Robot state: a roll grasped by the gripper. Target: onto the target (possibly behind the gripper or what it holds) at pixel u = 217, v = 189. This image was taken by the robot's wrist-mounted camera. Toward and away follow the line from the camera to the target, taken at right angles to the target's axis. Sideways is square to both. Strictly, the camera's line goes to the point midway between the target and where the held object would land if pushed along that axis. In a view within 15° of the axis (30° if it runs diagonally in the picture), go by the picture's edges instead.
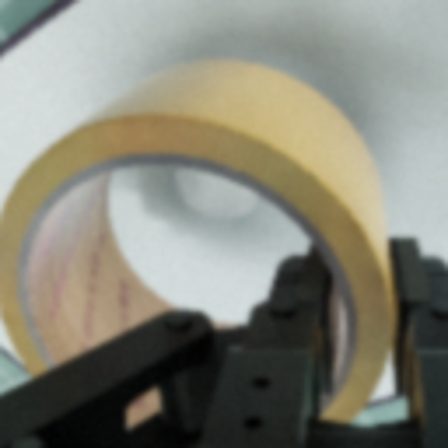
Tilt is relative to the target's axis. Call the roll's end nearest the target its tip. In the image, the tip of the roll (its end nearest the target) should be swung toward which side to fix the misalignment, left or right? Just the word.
left
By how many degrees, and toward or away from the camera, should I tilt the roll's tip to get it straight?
15 degrees, toward the camera.
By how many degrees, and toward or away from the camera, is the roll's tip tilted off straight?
15 degrees, away from the camera.
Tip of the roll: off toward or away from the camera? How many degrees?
Away, 15°
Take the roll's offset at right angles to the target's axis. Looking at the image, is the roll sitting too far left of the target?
No
